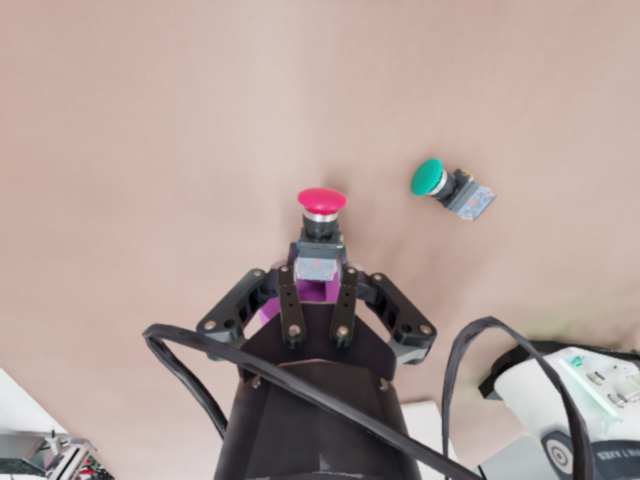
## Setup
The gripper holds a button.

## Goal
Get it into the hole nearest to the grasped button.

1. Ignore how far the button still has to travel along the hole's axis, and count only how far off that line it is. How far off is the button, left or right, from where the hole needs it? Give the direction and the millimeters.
4.7 mm right

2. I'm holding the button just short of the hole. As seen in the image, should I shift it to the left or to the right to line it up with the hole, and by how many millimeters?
To the left, 4.7 mm

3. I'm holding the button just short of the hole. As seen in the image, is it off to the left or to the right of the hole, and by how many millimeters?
To the right, 4.7 mm

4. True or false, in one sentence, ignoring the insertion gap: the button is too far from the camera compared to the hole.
False, it is not too far from the camera.

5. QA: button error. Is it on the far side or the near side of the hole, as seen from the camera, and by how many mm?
Near side, 9.6 mm

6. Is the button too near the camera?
Yes
